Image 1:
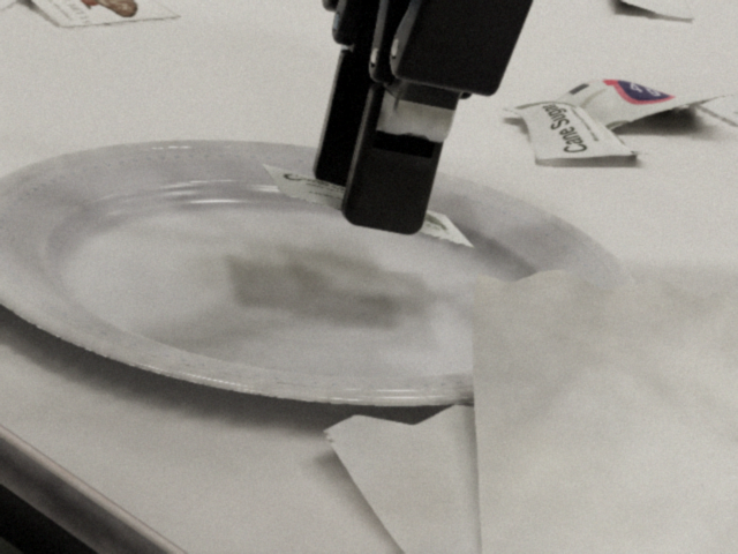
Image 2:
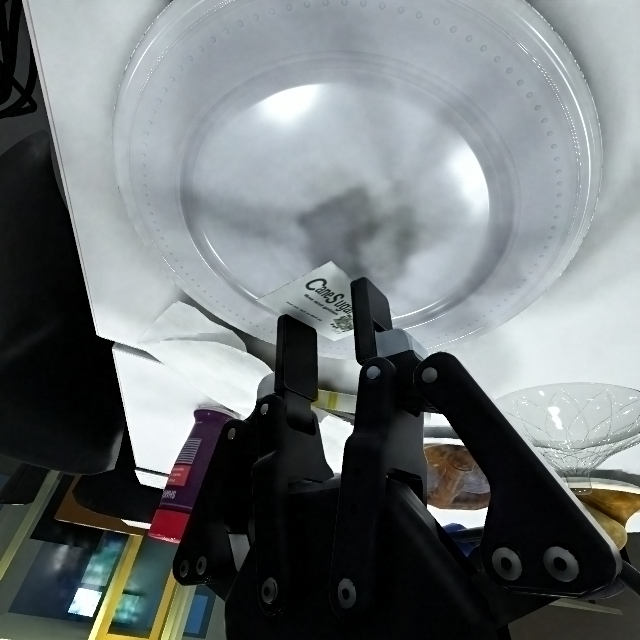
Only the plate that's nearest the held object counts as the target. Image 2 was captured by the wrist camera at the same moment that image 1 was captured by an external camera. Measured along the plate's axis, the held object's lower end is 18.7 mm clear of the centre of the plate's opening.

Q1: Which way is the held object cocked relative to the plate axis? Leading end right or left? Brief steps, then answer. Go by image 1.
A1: Leading end at (365, 206)
10 mm back along its center line: (377, 172)
If it were straight, that would be at (370, 172)
The difference has a component of 6.9 px right
At about 3.69 px/mm, that's 6.9 / 3.69 = 1.9 mm
Its tail end leans asin(1.9 / 10) = 11° that way, so its leading end points left
Final answer: Left

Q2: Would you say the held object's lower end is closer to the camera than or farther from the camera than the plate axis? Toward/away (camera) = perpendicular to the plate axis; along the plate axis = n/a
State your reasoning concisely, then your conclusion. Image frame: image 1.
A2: Image 1: leading end at (365, 206), plate at (303, 255)
Image 2: leading end at (331, 307), plate at (336, 251)
Let g be the gap along the axis, d the offset away from image 1's camera, and s the offset to the right in image 1
s ≈ 15.3 mm
In image 1 it looks 15.2 mm out along the axis: 0.93 g + 0.36 d = 15.2
In image 2 it looks 2.3 mm across the axis (right is positive): 0.87 d + 0.5 s = 2.3
Solving: g = 18.7 mm, d = -6.1 mm
Final answer: Closer

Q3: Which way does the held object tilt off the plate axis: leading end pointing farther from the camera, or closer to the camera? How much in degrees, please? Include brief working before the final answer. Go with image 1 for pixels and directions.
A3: Leading end at (365, 206)
10 mm back along its center line: (377, 172)
If it were straight, that would be at (370, 172)
The difference has a component of 2.1 px farther from the camera
At about 1.21 px/mm, that's 2.1 / 1.21 = 1.7 mm
Its tail end leans asin(1.7 / 10) = 10° that way, so its leading end points closer to the camera
Final answer: 10° closer
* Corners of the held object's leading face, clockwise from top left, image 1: (256, 163), (444, 216), (477, 250), (281, 195)
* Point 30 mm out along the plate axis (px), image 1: (316, 152)
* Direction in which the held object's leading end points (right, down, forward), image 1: [-0.31, 0.93, 0.19]
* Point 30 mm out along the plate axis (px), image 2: (327, 304)
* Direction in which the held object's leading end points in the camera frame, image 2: [-0.09, -0.86, 0.50]
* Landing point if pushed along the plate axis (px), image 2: (336, 277)
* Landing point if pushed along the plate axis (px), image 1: (357, 270)
